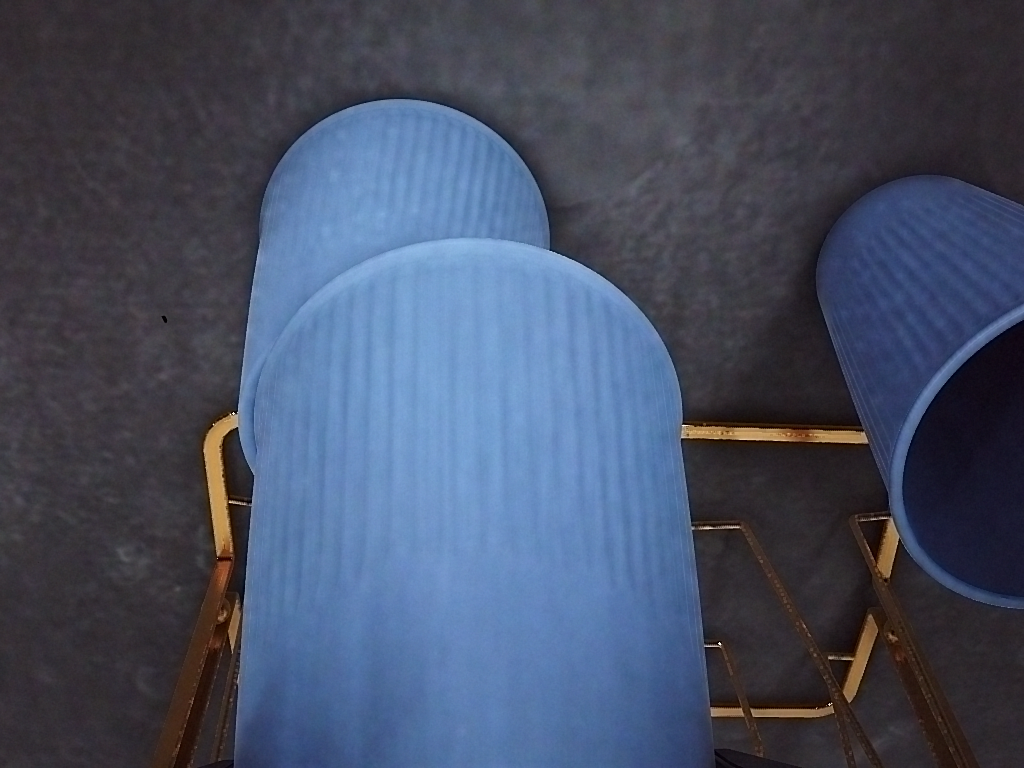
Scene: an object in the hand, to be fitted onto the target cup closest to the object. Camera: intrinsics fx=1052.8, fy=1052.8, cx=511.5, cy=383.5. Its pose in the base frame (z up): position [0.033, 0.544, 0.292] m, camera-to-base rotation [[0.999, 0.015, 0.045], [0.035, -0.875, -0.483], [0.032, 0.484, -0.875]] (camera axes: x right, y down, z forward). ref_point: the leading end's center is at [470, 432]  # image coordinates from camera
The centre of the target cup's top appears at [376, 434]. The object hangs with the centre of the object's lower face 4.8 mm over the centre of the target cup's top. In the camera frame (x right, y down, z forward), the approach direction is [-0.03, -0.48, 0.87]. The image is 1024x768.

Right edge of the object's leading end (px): [677, 446]
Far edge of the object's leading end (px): [453, 593]
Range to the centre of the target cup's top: 21.7 cm
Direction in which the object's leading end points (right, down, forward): [-0.04, -0.50, 0.86]
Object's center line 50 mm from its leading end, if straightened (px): [469, 598]
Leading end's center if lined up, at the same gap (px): [374, 446]
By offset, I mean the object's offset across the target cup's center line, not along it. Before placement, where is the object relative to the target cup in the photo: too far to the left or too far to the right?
It's too far to the right.
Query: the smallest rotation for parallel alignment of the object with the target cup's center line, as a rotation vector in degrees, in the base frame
[-1, -1, 0]
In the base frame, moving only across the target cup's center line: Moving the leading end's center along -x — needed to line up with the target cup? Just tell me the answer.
Yes
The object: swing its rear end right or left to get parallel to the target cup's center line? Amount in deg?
Left, 1°
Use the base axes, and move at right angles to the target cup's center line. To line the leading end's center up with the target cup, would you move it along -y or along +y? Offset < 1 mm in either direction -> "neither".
-y
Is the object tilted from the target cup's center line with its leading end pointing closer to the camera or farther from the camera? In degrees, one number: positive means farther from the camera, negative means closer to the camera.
-1
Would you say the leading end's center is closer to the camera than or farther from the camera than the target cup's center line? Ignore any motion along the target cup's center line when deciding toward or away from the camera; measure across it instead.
Closer
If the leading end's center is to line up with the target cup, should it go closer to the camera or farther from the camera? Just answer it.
Farther
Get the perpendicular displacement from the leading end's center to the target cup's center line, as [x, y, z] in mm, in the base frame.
[-19.0, -3.6, 0.0]
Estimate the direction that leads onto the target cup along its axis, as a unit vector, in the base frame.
[0.00, 0.00, -1.00]
